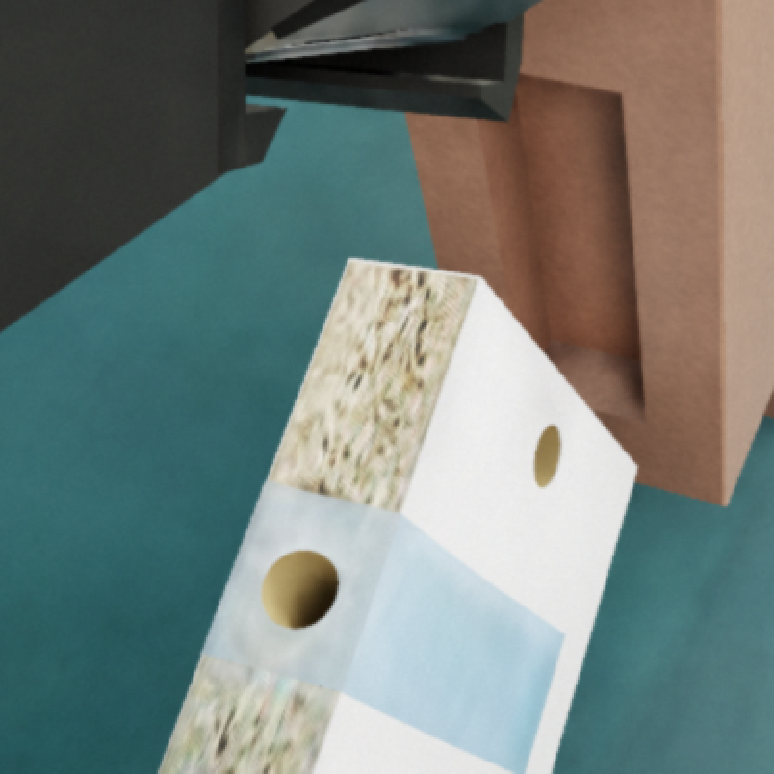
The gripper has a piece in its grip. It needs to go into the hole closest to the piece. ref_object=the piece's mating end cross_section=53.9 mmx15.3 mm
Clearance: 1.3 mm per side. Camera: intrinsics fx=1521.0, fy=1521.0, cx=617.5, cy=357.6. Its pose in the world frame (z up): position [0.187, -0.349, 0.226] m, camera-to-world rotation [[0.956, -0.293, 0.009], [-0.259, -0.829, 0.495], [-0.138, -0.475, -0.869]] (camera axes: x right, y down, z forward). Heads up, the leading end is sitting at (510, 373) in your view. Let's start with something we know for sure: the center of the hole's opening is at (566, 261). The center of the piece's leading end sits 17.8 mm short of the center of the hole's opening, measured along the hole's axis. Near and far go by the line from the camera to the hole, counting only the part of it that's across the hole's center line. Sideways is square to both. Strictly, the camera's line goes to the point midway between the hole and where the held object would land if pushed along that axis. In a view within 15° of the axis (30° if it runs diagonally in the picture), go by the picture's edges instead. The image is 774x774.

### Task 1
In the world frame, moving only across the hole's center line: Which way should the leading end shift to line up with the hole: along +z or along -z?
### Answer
+z
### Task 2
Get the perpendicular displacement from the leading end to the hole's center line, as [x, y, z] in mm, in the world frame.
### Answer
[0.0, 0.3, 0.9]
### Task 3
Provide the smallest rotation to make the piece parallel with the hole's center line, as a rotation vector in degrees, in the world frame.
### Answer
[-16, 10, -3]
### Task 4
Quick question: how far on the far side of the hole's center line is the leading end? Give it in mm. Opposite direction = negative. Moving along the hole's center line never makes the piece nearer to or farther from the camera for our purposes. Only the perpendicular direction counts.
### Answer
1
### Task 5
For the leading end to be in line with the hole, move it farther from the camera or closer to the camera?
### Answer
closer
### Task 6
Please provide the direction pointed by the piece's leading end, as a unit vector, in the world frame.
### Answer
[0.52, 0.84, 0.10]
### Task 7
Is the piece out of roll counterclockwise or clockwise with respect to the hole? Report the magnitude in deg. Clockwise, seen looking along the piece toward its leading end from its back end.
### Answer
counterclockwise, 8°
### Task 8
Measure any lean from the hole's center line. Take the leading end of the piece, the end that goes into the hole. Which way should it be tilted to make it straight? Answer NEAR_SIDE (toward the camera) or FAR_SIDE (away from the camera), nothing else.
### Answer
FAR_SIDE
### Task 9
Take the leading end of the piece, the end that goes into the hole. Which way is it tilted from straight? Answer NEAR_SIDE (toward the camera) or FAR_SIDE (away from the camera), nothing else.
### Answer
NEAR_SIDE
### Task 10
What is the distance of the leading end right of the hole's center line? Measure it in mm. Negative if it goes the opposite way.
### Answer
1
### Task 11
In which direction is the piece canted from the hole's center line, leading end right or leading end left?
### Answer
left
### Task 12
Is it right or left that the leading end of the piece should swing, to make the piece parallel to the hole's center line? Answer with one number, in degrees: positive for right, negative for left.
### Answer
10
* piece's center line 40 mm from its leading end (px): (400, 714)
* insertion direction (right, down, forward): [0.35, -0.72, 0.59]
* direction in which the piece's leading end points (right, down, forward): [0.27, -0.90, 0.33]
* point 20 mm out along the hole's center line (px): (500, 382)
